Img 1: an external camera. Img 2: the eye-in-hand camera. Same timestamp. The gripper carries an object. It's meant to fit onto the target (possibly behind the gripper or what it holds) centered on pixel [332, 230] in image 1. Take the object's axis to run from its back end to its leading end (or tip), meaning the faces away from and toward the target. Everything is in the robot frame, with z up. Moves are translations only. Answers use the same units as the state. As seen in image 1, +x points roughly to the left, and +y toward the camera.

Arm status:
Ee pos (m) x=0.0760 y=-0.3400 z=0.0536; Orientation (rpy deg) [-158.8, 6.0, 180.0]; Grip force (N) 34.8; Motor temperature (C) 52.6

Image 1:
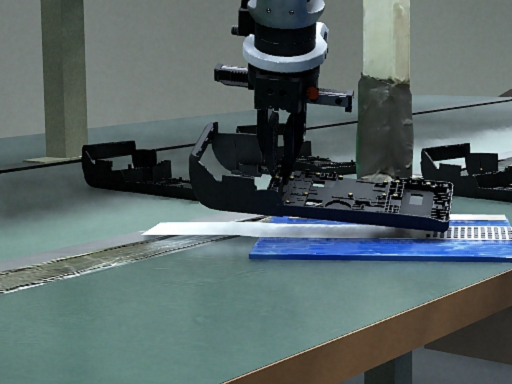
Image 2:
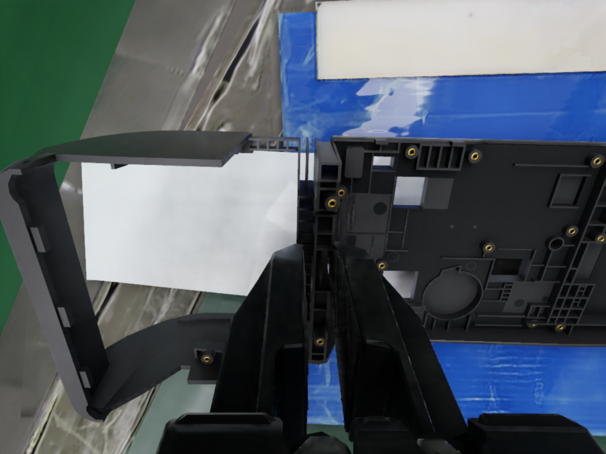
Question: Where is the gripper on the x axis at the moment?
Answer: 0.0760
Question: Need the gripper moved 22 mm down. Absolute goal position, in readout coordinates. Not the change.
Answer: x=0.0760 y=-0.3400 z=0.0316
